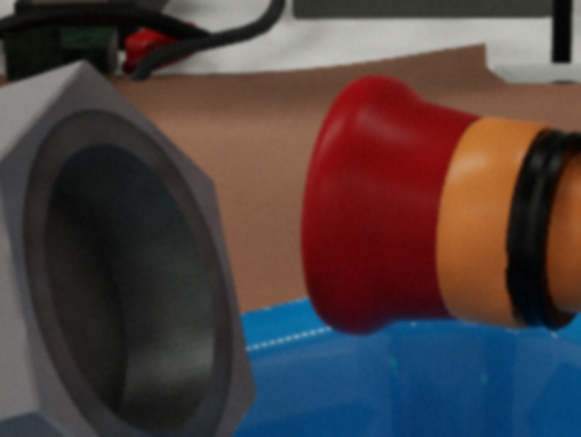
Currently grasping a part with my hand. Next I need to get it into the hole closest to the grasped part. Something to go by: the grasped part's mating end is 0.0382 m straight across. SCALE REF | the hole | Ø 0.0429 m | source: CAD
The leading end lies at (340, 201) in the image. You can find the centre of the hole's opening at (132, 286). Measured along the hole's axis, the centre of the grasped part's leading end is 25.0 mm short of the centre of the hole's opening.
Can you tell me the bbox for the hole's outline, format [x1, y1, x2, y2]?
[45, 143, 213, 433]
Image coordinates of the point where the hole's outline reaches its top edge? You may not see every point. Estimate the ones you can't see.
(92, 143)
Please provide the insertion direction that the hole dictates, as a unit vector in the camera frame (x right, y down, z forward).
[-0.81, 0.27, 0.52]
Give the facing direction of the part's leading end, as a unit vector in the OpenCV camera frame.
[-0.89, -0.10, 0.45]
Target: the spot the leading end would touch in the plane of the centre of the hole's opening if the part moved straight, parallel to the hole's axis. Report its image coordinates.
(198, 241)
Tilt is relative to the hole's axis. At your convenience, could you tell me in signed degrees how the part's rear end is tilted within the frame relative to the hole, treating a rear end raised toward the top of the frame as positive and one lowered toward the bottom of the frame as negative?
-22°
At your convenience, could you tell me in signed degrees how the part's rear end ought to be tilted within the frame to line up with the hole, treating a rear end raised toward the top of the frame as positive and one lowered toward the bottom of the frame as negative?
+22°
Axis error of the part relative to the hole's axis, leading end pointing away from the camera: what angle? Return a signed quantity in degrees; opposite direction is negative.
-5
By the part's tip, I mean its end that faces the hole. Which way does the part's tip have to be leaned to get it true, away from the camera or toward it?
Away
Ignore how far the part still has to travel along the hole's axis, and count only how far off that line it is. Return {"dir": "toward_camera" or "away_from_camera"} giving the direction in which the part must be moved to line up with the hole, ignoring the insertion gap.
{"dir": "toward_camera"}
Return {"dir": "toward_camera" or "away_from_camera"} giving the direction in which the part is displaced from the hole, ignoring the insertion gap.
{"dir": "away_from_camera"}
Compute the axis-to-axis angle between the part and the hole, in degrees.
22°
